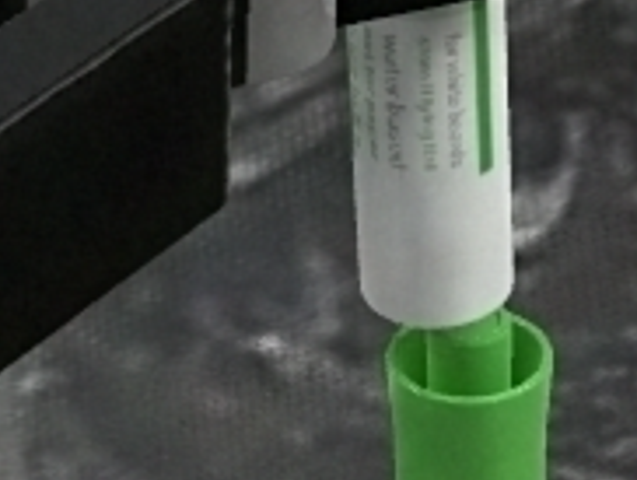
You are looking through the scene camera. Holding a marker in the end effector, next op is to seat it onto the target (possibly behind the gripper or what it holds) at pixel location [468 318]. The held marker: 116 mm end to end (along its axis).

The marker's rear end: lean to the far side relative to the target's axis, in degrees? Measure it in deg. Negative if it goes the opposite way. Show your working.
If it were straight, the marker would be seen about 55° from end-on
It's seen about 55° from end-on
Its rear end leans 55 - 55 = 0°
So: 0
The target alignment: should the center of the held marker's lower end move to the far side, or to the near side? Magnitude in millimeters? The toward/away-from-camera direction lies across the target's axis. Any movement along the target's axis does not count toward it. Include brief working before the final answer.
Lower end at (437, 287), target at (468, 318)
Gap along the axis ≈ 6.3 mm
Pushed straight on, it lands at (438, 334)
Its miss has a component of 14.7 px to the near side
Scale that way ≈ 5.2 px/mm
Offset = 14.7 / 5.2 = 2.8 mm
So: Far side, 2.8 mm
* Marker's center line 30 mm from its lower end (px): (426, 57)
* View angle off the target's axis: 55°
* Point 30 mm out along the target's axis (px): (464, 93)
